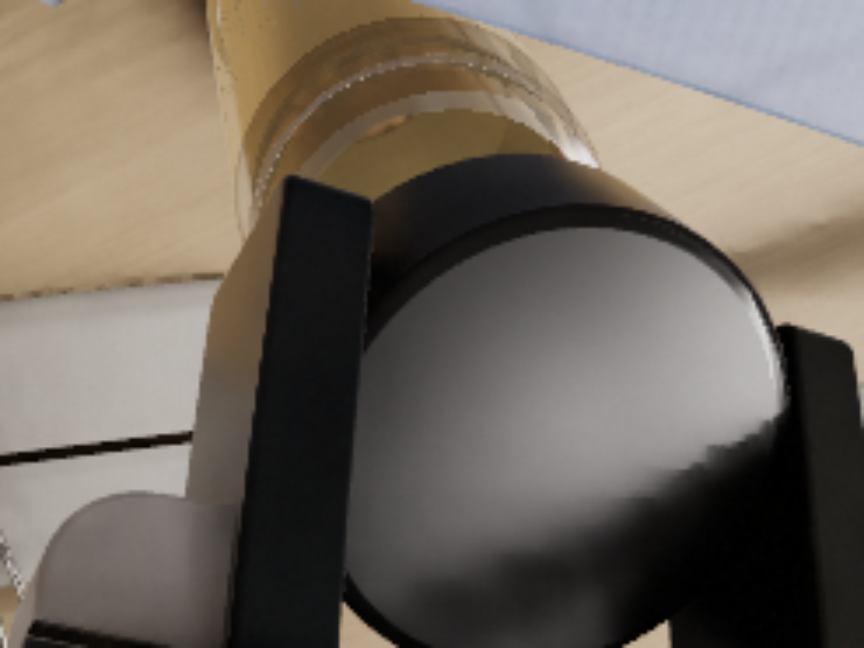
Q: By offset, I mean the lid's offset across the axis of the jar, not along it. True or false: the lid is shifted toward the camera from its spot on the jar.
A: False
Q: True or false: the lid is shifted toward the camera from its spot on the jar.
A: False
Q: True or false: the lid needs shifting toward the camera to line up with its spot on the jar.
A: True
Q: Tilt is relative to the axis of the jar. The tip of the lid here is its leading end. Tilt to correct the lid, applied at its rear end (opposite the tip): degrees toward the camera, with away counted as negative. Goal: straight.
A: -6°
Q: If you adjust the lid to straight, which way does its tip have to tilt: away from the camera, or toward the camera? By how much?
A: Toward the camera, 6 degrees
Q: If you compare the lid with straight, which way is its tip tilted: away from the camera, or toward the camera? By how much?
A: Away from the camera, 6 degrees
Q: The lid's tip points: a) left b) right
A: a
